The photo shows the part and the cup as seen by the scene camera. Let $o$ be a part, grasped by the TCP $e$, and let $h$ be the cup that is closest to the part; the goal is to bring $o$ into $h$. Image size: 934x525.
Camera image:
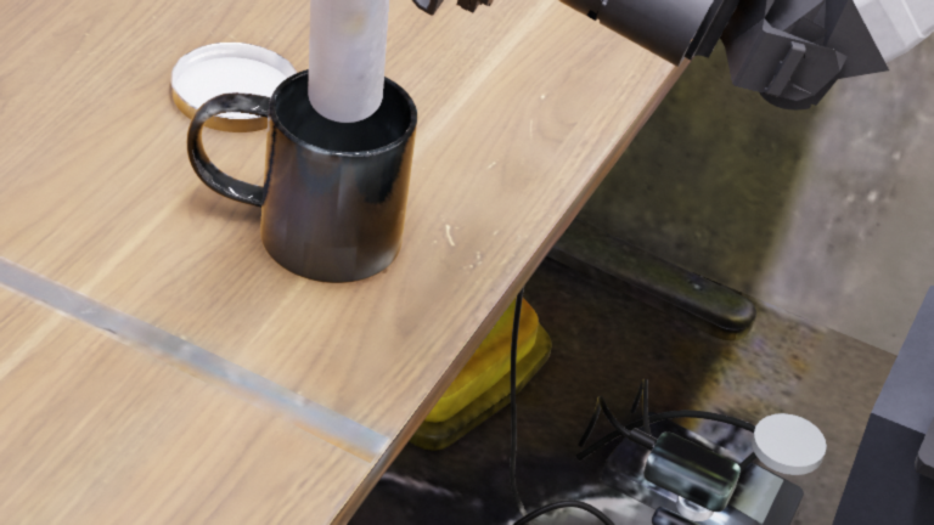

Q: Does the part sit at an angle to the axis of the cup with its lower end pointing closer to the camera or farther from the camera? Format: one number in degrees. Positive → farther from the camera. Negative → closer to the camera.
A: +14.1
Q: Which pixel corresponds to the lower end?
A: [345, 94]
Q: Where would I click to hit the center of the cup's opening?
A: [343, 108]
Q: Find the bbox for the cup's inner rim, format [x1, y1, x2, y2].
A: [274, 67, 412, 151]
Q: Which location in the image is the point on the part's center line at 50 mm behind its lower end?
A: [348, 40]
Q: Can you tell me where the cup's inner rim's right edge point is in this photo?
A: [412, 115]
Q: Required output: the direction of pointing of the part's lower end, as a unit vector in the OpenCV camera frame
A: [-0.08, 0.57, 0.82]
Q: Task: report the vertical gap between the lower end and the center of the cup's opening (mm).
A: 11 mm
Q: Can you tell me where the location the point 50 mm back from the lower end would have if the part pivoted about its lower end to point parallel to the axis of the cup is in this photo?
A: [352, 26]
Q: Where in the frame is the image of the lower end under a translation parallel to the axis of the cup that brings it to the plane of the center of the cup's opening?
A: [344, 108]
